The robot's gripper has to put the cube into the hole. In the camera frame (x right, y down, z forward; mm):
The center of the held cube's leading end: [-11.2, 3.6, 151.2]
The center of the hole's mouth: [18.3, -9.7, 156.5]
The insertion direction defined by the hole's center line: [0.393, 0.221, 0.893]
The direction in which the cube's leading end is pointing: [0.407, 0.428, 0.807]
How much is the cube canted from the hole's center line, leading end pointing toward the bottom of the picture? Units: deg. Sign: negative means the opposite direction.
13
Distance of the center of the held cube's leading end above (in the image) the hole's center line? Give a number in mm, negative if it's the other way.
-14.1
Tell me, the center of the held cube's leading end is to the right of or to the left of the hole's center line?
Left
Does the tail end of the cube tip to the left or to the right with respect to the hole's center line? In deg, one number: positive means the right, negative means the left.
-1
